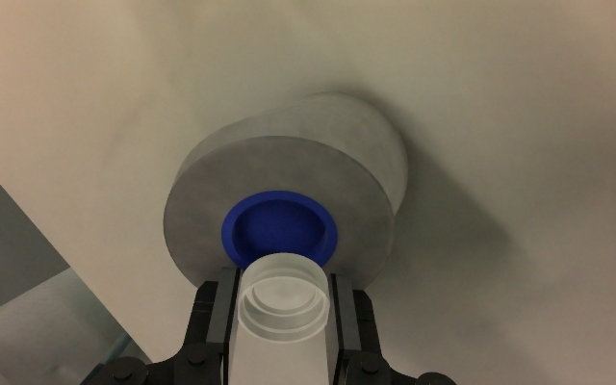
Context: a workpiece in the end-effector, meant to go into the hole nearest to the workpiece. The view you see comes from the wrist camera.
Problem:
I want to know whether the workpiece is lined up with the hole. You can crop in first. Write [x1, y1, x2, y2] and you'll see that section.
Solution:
[200, 145, 440, 385]
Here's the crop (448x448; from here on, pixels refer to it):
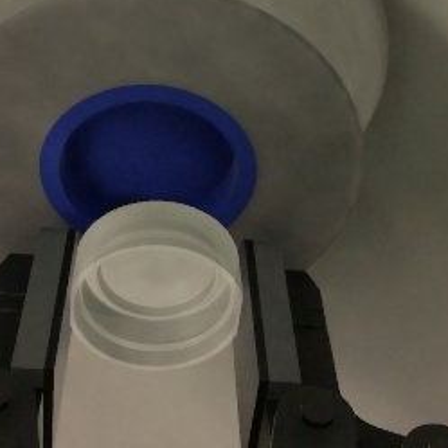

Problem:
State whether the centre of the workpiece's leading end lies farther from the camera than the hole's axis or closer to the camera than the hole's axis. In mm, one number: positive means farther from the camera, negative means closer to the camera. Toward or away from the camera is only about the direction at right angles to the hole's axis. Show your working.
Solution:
Leading end at (157, 261), hole at (148, 173)
Gap along the axis ≈ 2.0 mm
Pushed straight in, it lands at (157, 254)
Its miss has a component of 79.9 px farther from the camera
Scale that way ≈ 3.96 px/mm
Offset = 79.9 / 3.96 = 20.2 mm
Answer: 20.2

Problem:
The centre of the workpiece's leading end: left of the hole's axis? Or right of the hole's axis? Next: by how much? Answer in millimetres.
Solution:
Right, 2.6 mm
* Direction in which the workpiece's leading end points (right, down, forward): [-0.02, -0.55, 0.83]
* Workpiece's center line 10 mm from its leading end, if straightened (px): (155, 300)
